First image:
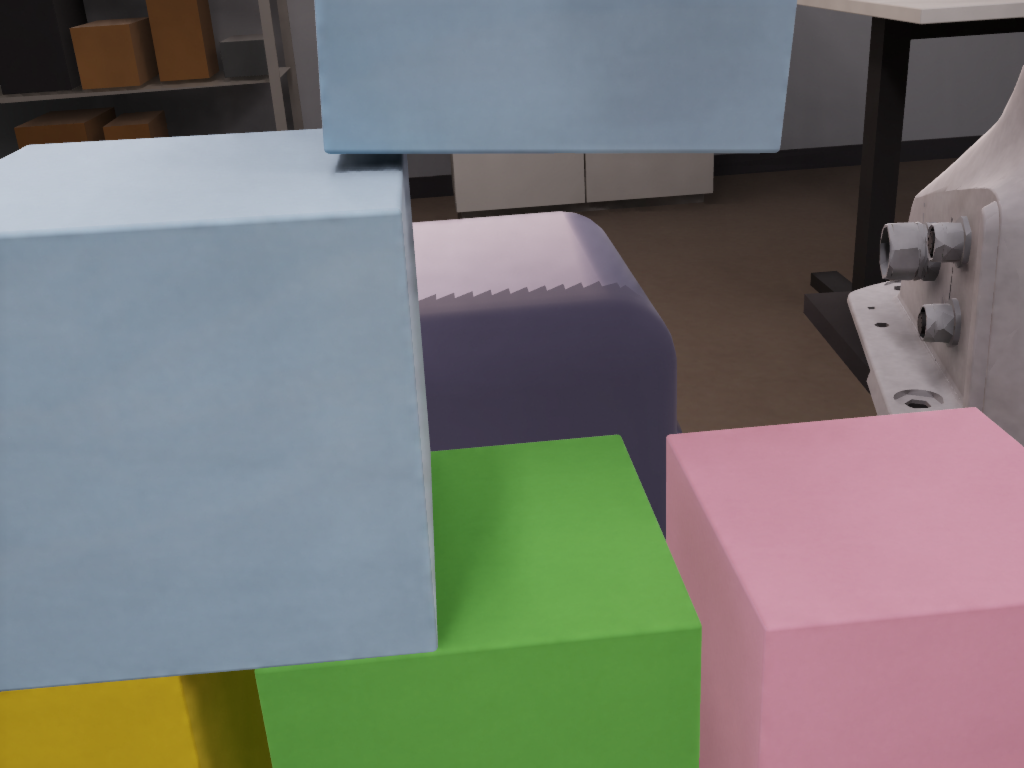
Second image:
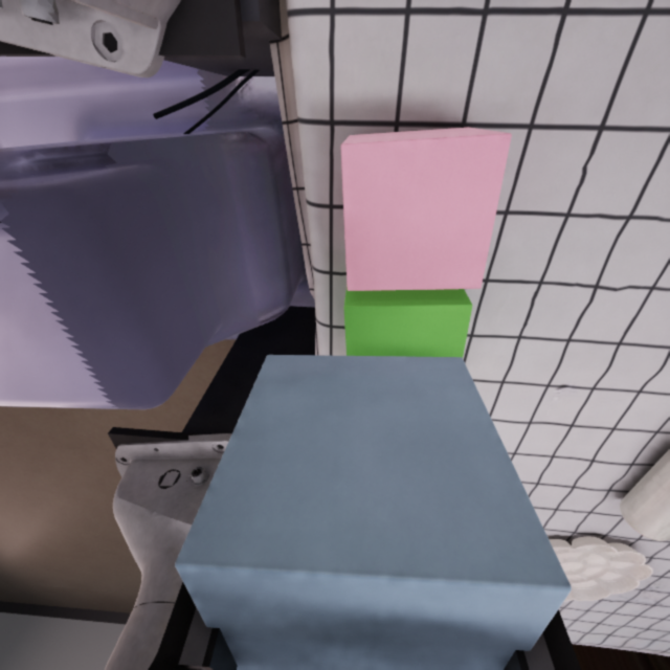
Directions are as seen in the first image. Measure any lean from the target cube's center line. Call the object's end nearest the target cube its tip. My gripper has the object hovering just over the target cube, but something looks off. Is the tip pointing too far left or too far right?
Too far left.

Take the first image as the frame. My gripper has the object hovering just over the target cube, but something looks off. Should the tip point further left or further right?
Further right.

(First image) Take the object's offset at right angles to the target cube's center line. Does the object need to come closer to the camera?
Yes.

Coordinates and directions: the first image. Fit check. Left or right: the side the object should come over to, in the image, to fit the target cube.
Left

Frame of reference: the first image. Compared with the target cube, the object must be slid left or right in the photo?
Left

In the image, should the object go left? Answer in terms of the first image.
Yes
